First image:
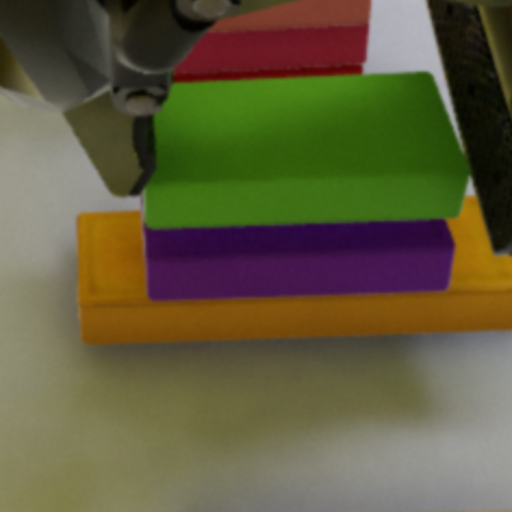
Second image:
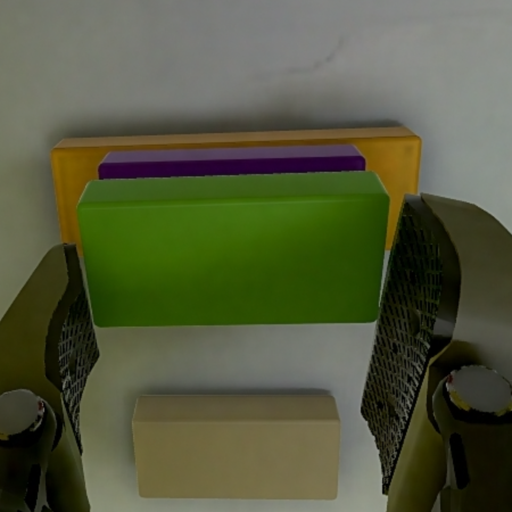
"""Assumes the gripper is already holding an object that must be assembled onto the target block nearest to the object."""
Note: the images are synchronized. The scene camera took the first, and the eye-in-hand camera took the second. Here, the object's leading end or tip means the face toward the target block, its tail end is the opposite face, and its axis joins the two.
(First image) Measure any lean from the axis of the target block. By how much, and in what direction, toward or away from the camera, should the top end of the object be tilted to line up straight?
7° away from the camera

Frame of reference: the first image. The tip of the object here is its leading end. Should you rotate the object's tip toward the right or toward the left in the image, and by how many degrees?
Toward the right, 2°

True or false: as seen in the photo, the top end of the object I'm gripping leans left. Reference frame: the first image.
False

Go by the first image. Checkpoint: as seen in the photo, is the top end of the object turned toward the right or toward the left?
right
